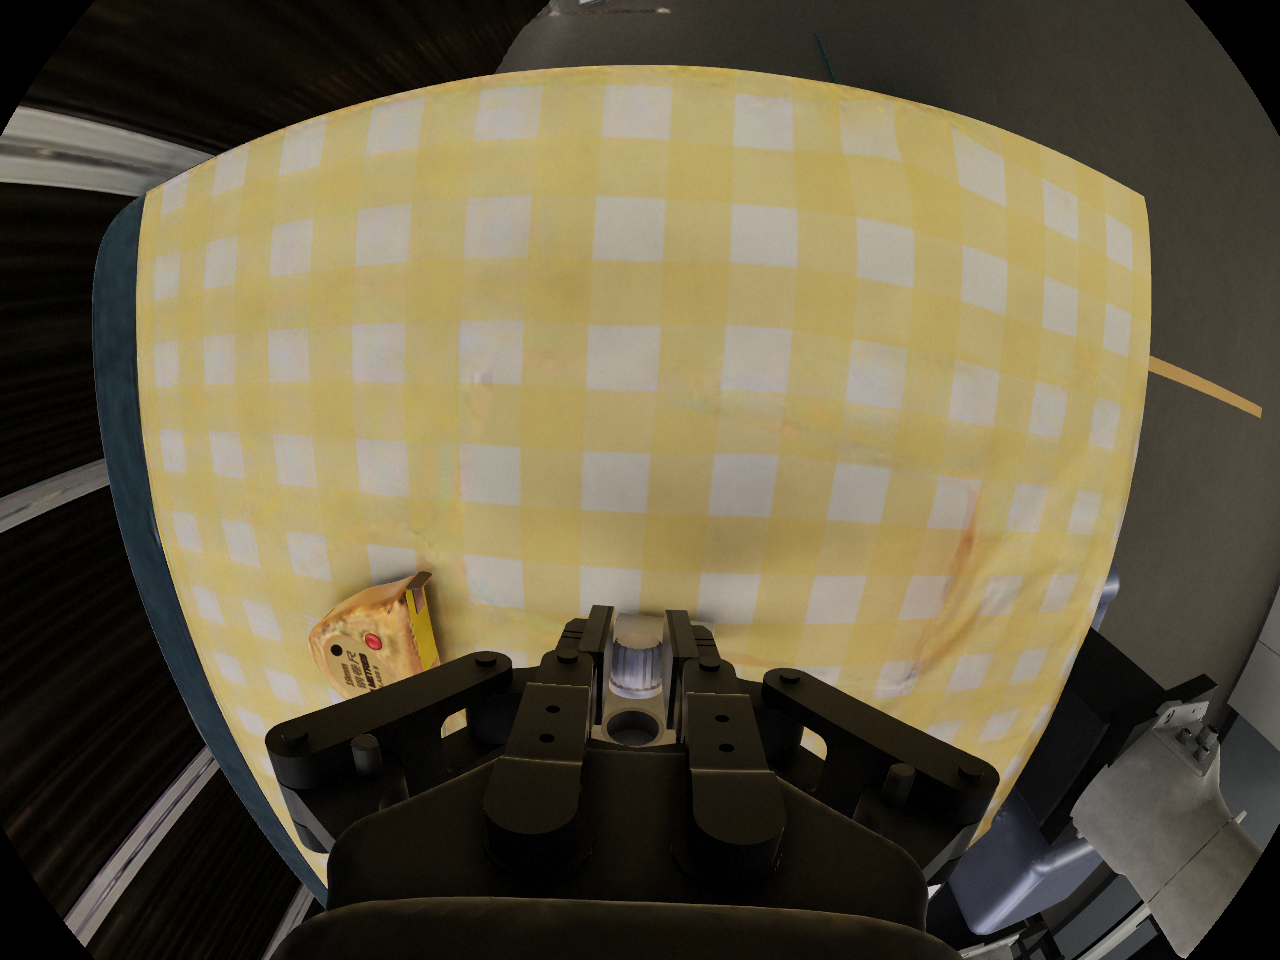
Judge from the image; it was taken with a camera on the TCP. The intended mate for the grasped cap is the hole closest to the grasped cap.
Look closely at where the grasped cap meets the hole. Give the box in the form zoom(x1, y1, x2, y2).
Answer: zoom(530, 590, 730, 790)
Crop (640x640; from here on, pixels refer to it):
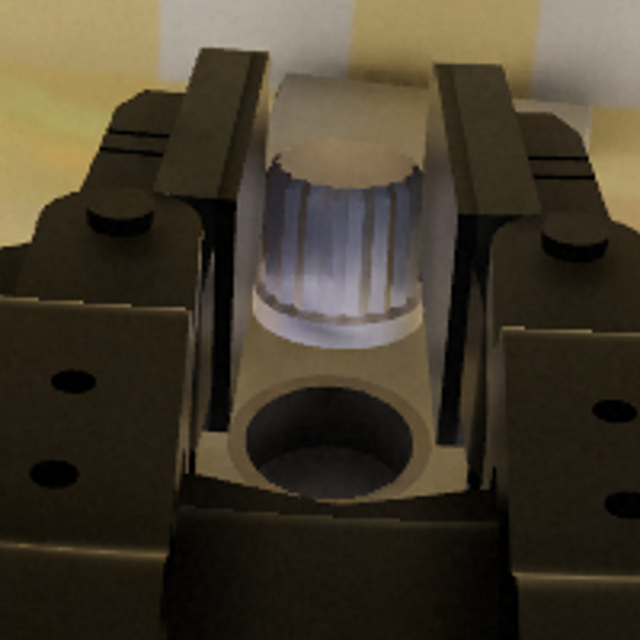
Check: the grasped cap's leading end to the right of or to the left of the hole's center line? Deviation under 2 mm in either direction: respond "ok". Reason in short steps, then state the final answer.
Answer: Leading end at (337, 310), hole at (329, 441)
Gap along the axis ≈ 19.4 mm
Pushed straight in, it lands at (331, 443)
Its miss has a component of 2.8 px to the right
Scale that way ≈ 9.35 px/mm
Offset = 2.8 / 9.35 = 0.3 mm
So: ok
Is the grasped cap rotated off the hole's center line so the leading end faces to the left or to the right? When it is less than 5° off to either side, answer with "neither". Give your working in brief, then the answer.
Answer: Leading end at (337, 310)
10 mm back along its center line: (342, 221)
If it were straight, that would be at (341, 232)
The difference has a component of 1.1 px to the right
At about 10.22 px/mm, that's 1.1 / 10.22 = 0.1 mm
Its back end leans asin(0.1 / 10) = 1° that way, so its leading end points to the left
So: neither
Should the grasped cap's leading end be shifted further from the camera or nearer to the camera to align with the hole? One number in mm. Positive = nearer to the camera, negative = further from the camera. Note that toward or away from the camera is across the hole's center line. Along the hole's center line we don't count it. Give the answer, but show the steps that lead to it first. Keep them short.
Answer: Leading end at (337, 310), hole at (329, 441)
Gap along the axis ≈ 19.4 mm
Pushed straight in, it lands at (331, 443)
Its miss has a component of 2.5 px nearer to the camera
Scale that way ≈ 6.3 px/mm
Offset = 2.5 / 6.3 = 0.4 mm
So: -0.4
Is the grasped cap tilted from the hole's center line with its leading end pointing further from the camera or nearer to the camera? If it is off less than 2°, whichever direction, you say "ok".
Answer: nearer
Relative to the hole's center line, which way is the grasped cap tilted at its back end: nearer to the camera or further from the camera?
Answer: further
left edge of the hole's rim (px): (245, 436)
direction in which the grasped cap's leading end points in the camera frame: [-0.05, 1.00, 0.05]
